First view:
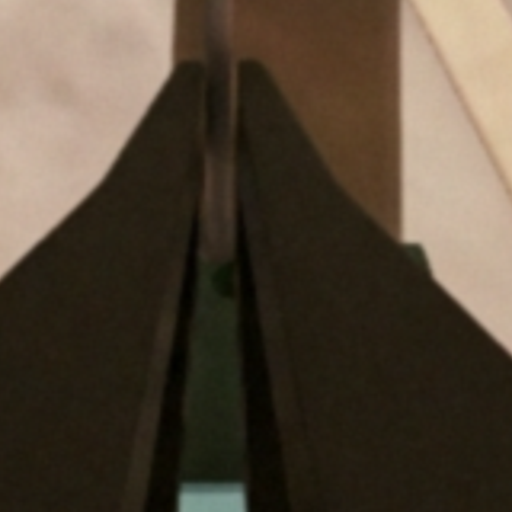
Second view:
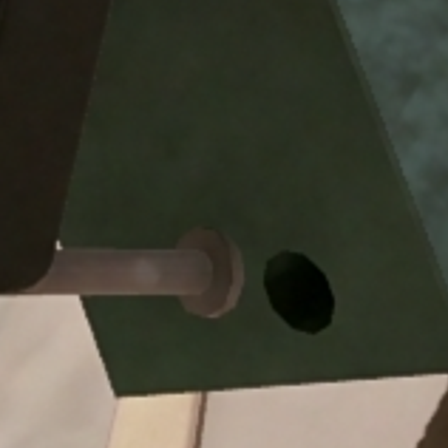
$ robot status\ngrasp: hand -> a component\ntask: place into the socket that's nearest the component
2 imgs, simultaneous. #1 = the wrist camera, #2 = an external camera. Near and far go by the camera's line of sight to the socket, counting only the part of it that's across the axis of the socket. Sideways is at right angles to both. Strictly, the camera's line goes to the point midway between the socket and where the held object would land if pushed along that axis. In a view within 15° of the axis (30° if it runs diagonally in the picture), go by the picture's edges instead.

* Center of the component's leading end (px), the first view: (218, 240)
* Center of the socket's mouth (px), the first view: (236, 281)
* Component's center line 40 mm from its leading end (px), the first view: (217, 39)
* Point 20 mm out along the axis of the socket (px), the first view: (238, 163)
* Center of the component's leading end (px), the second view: (212, 271)
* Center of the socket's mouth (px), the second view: (298, 292)
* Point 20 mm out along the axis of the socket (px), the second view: (138, 382)
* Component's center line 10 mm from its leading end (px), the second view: (116, 271)
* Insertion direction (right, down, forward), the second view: [0.75, -0.21, 0.62]
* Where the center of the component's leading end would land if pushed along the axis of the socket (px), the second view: (300, 226)
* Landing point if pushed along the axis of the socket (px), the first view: (217, 309)
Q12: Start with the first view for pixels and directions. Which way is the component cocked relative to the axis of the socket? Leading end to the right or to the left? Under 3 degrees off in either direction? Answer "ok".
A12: ok
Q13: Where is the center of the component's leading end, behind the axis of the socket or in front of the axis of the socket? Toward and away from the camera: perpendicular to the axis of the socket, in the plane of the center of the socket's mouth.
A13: In front
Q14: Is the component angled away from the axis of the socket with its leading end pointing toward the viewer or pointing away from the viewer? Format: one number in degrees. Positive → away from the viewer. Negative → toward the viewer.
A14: 19.3
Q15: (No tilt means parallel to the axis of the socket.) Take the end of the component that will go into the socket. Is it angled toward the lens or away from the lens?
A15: Away from the lens
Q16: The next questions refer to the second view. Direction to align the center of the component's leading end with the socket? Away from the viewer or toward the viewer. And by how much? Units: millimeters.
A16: Away, 4.2 mm
